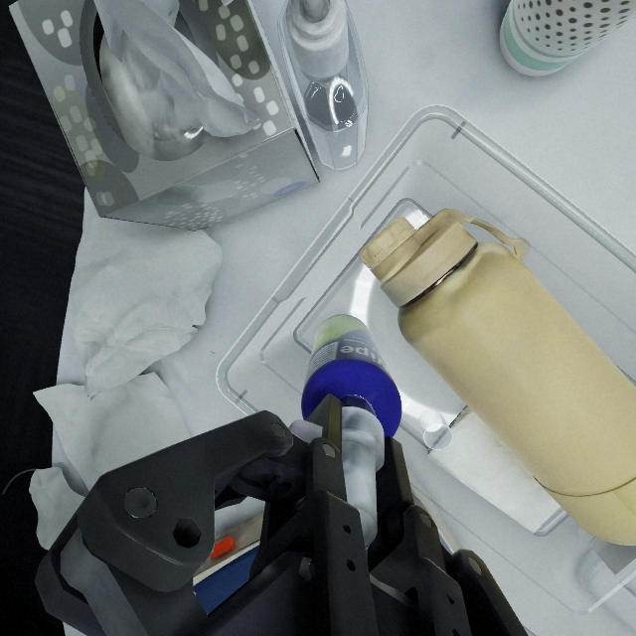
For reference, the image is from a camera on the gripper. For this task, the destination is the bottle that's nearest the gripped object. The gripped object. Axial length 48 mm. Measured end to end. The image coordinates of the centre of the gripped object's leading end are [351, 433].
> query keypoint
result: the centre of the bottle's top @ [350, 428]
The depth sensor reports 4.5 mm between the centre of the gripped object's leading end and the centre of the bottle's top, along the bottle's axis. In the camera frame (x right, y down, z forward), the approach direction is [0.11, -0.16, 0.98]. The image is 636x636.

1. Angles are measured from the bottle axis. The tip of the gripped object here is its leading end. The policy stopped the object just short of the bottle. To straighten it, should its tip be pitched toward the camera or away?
Its tip should be pitched away from the camera.
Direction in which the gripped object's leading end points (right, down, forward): [0.14, -0.36, 0.92]
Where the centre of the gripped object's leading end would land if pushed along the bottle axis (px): [351, 428]
